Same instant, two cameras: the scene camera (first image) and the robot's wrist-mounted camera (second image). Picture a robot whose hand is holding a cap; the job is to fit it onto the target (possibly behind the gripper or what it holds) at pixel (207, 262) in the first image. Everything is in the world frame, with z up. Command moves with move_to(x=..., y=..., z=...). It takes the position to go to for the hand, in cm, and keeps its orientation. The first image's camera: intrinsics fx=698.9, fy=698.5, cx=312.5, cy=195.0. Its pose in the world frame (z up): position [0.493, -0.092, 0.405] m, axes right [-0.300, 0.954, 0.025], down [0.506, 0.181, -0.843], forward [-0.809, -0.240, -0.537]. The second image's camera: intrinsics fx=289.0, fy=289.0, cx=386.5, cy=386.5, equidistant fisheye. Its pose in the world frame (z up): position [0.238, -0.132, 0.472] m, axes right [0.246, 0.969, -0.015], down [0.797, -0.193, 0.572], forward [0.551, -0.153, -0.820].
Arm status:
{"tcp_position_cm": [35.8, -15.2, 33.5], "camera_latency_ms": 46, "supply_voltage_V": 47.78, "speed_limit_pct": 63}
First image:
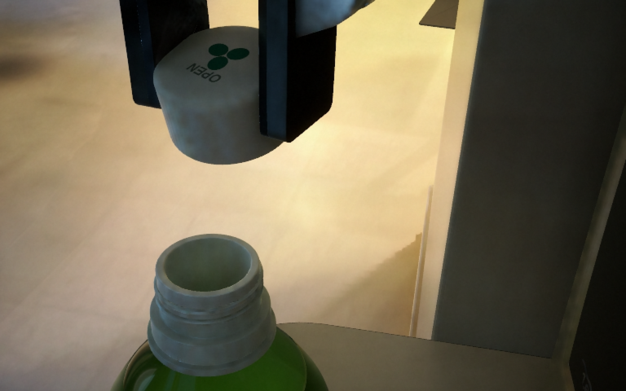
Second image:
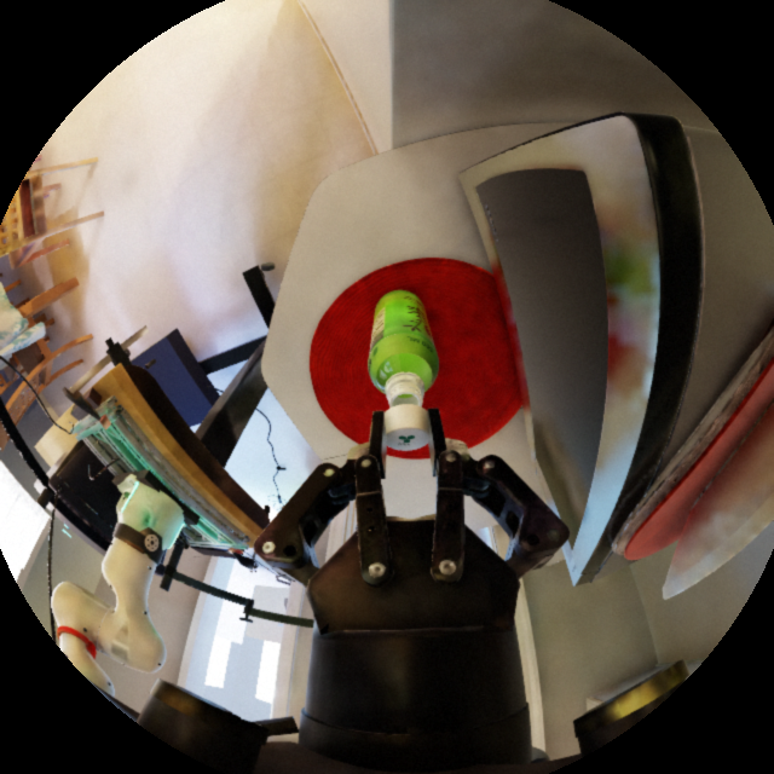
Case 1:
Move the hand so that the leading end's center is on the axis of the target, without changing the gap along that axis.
move_to(x=37.3, y=-15.4, z=33.5)
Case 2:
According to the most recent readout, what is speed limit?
63%
